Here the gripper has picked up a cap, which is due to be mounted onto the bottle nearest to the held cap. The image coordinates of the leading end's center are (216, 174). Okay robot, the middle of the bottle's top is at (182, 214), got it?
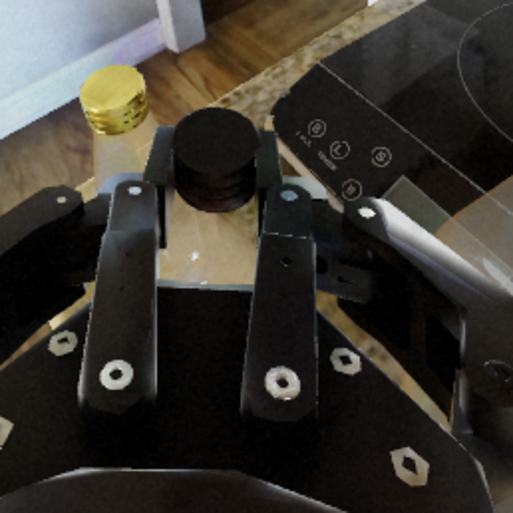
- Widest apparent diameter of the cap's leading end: 87 px
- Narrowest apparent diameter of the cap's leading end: 73 px
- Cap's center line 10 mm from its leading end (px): (215, 155)
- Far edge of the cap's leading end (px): (207, 141)
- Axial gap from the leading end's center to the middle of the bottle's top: 24.5 mm
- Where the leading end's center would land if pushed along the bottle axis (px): (223, 215)

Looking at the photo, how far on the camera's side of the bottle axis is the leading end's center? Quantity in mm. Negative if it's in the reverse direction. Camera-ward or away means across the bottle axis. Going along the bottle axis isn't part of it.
4.8

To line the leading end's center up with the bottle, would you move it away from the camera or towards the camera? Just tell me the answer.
Away

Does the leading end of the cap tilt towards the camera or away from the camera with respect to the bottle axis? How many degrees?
0 degrees

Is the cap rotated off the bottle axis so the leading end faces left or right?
Left

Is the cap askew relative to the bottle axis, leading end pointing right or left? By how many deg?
6 degrees left
